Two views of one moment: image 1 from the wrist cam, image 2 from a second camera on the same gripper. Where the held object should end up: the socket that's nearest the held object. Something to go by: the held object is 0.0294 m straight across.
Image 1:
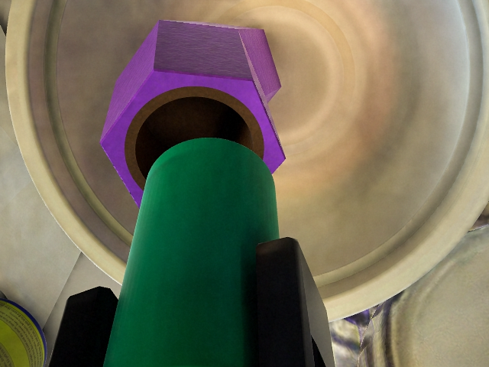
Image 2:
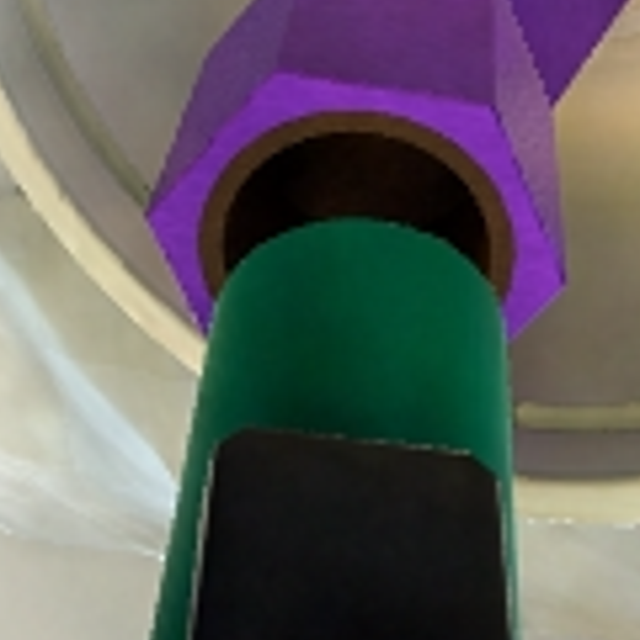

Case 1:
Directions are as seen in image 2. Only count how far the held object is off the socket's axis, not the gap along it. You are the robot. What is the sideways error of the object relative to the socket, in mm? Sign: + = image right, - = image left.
+1.4 mm
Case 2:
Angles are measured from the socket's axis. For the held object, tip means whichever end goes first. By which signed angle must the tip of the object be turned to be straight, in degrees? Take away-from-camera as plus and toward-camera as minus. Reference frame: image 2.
+6°
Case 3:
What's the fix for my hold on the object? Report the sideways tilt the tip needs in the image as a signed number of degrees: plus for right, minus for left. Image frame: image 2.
2°
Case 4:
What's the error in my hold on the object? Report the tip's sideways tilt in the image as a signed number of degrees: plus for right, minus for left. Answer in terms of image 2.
-2°
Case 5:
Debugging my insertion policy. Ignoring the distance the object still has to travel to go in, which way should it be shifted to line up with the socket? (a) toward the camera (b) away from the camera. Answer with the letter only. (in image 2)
b
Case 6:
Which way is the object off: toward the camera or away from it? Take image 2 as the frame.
Toward the camera, 2.7 mm.
